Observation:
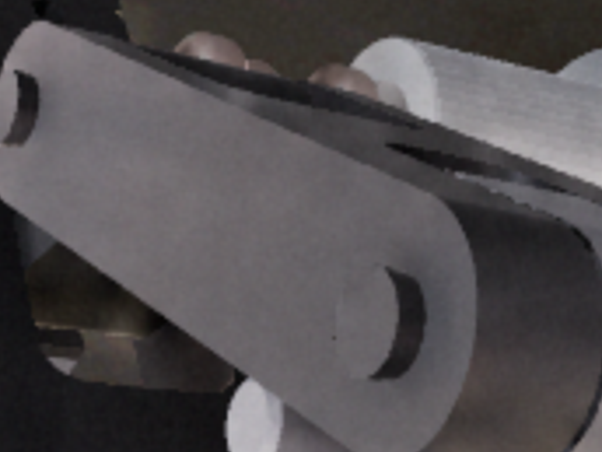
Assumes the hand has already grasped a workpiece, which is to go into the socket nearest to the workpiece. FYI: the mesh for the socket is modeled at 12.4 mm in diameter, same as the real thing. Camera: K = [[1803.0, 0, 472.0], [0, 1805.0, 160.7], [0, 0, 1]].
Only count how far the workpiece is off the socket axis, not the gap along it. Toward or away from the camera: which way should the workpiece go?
Toward the camera
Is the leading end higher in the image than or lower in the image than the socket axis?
higher
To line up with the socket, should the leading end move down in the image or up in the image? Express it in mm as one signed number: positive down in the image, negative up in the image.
0.8
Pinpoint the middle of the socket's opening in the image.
(376, 134)
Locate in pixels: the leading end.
(356, 123)
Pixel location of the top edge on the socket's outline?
(387, 78)
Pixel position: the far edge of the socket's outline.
(346, 128)
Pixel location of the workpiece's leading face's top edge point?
(368, 71)
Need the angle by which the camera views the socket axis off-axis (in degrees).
57°
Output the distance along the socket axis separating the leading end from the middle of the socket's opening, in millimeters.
1.8 mm
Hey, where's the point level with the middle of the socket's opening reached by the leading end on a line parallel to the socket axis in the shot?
(370, 125)
